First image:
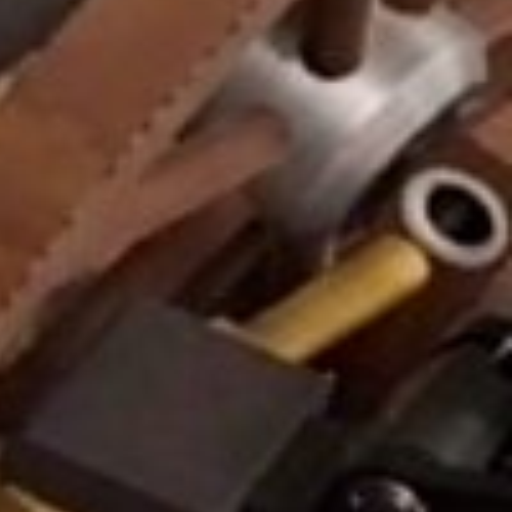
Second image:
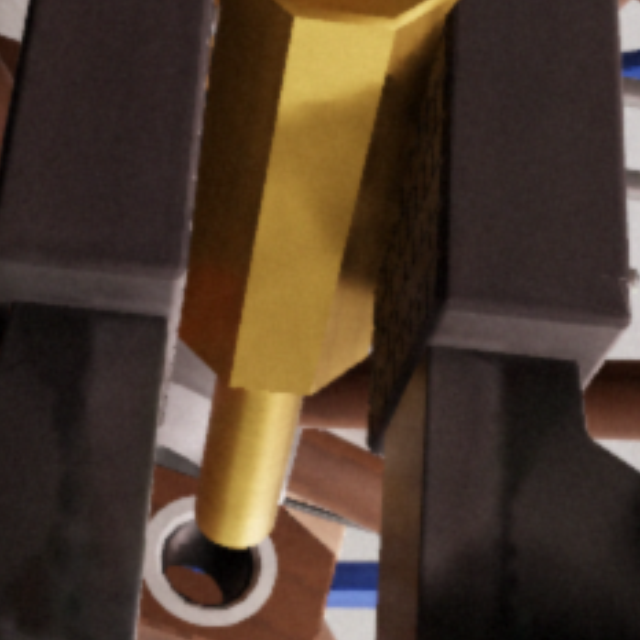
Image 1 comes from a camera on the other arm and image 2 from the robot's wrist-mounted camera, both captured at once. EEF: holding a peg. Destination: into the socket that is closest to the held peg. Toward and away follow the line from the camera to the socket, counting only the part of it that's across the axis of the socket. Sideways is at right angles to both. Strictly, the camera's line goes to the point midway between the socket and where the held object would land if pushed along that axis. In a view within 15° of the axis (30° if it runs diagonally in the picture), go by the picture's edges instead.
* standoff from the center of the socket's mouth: 7.2 mm
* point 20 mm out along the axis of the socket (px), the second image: (277, 419)
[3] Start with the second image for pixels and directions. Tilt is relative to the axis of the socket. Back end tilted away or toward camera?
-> away
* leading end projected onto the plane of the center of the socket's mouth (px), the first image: (460, 218)
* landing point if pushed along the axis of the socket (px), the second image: (210, 566)
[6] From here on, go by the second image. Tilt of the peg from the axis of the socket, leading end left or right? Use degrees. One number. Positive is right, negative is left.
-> 8
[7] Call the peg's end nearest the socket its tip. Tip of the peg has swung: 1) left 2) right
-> 2
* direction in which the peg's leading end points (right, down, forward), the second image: [-0.13, 0.64, 0.76]
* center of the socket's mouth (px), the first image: (455, 217)
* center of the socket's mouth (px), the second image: (208, 560)
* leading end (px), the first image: (409, 256)
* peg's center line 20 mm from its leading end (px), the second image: (273, 318)
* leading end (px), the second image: (233, 520)
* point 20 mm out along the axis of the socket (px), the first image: (312, 327)
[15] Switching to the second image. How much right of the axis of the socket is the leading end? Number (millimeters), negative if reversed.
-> 0.3
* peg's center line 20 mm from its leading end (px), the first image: (233, 369)
